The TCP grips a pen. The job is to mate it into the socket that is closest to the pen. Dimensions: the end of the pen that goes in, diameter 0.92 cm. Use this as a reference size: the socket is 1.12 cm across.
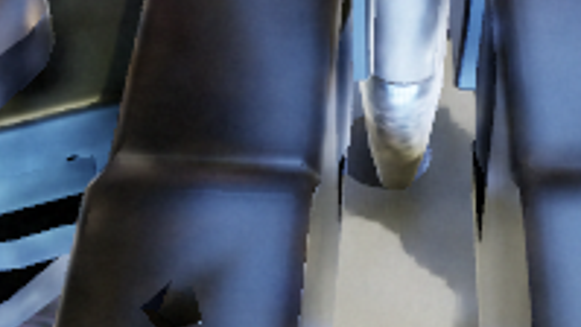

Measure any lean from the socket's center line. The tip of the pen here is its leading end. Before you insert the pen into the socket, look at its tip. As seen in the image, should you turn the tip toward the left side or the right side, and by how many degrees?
The left side, 5 degrees
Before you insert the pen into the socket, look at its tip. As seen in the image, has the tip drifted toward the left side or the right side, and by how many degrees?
The right side, 5 degrees
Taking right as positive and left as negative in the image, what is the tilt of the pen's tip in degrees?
5°
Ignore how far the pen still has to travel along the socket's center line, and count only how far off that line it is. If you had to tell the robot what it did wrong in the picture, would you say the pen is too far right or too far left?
I'd say it's too far right.
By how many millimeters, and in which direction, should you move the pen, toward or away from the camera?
4 mm away from the camera
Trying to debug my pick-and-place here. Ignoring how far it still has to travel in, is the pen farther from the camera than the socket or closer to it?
Closer
